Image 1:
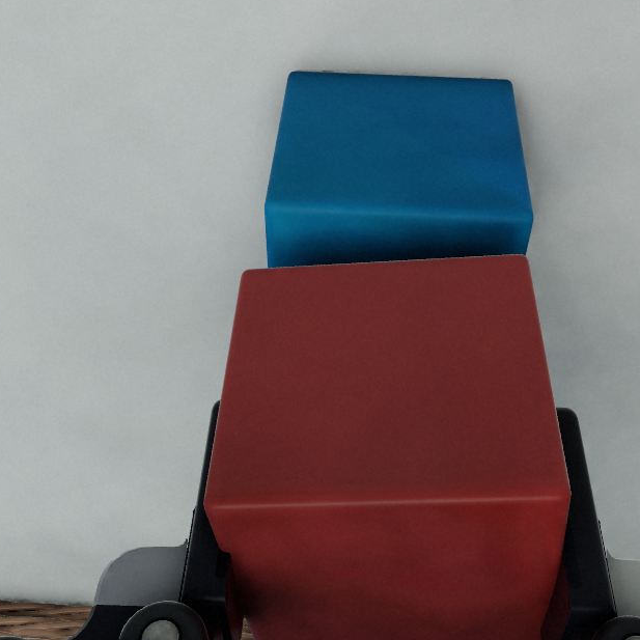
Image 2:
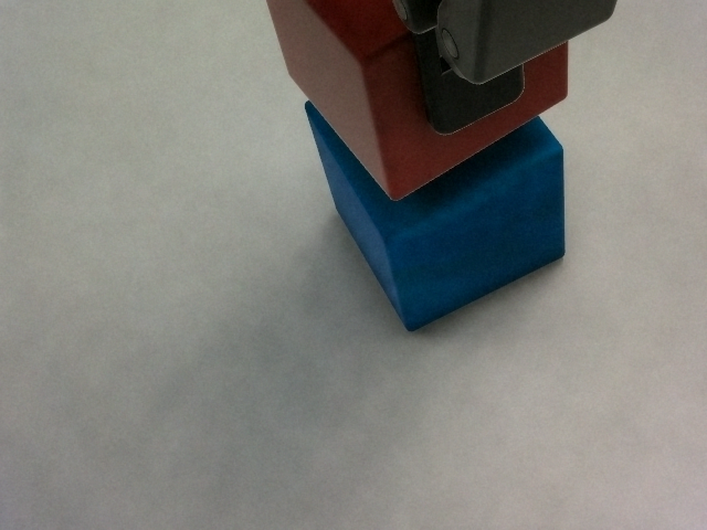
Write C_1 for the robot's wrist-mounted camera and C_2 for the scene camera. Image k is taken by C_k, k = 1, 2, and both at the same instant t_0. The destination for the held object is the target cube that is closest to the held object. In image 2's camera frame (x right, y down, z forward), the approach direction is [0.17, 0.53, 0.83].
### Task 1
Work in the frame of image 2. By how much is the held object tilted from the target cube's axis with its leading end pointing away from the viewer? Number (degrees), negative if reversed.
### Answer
+1

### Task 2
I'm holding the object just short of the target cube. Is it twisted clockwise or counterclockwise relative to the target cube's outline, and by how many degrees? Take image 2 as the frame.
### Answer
Counterclockwise, 7 degrees.

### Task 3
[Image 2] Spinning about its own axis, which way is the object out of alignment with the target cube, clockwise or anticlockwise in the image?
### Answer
It's out anticlockwise.
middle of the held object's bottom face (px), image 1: (390, 355)
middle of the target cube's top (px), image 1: (390, 308)
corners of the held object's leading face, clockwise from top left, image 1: (240, 265), (528, 249), (516, 430), (281, 438)
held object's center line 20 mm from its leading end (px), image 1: (391, 439)
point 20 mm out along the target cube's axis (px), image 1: (389, 383)
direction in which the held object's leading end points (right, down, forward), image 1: [0.04, -0.72, 0.70]
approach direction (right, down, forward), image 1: [0.06, -0.72, 0.69]
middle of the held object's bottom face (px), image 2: (424, 86)
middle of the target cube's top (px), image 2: (428, 123)
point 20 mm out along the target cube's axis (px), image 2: (419, 69)
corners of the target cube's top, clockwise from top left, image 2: (300, 100), (468, 21), (566, 147), (383, 237)
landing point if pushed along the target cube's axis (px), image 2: (430, 122)
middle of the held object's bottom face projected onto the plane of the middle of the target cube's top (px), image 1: (391, 306)

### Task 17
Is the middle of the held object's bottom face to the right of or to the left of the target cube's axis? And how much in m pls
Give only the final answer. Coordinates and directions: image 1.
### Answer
0.000 m

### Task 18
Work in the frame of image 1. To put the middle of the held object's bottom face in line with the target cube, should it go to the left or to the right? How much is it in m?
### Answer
0.000 m
